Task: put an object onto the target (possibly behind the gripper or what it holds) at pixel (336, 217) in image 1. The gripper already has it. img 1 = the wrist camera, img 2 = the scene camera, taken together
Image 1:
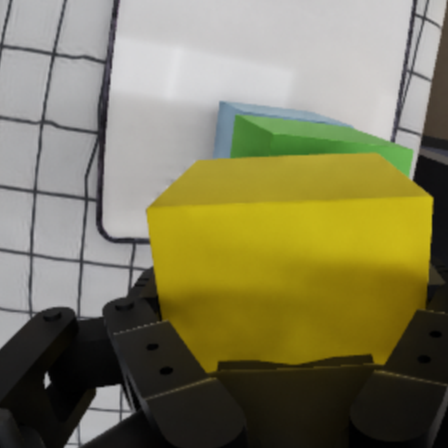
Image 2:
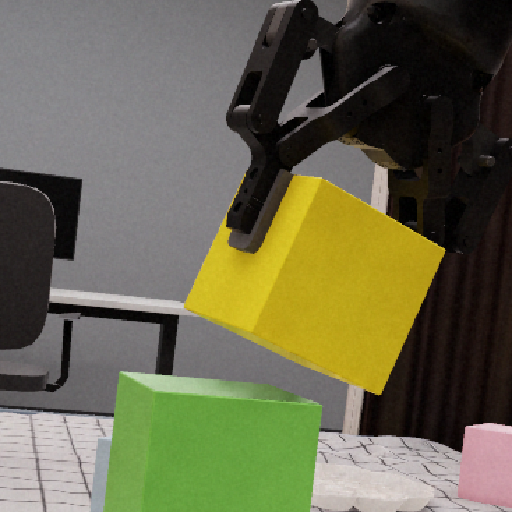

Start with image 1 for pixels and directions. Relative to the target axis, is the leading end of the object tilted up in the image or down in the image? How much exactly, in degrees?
3° down

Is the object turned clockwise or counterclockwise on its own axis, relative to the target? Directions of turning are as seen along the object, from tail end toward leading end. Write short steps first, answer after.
Across its leading end, its midline runs from (204, 245) to (377, 237)
Matched to the target, that would run from (203, 230) to (375, 252)
So it's rolled about 10° counterclockwise
=> Counterclockwise

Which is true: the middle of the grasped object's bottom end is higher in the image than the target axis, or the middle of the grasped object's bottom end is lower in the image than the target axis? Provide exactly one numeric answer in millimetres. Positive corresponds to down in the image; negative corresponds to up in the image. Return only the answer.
1.0

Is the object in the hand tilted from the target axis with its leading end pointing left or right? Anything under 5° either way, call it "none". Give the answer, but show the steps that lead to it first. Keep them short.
Leading end at (290, 242)
50 mm back along its center line: (293, 297)
If it were straight, that would be at (344, 300)
The difference has a component of 48.9 px left
At about 3.07 px/mm, that's 48.9 / 3.07 = 15.9 mm
Its tail end leans asin(15.9 / 50) = 19° that way, so its leading end points right
=> Right
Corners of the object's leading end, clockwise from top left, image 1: (196, 159), (378, 152), (375, 313), (212, 321)
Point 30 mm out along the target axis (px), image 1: (368, 241)
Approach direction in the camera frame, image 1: [-0.36, -0.30, 0.88]
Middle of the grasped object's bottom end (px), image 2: (278, 351)
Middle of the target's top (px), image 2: (217, 386)
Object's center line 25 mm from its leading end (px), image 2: (302, 299)
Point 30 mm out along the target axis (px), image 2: (225, 317)
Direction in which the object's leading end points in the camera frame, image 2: [-0.41, 0.91, -0.08]
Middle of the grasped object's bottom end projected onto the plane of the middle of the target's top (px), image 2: (274, 390)
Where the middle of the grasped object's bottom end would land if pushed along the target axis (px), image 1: (277, 227)
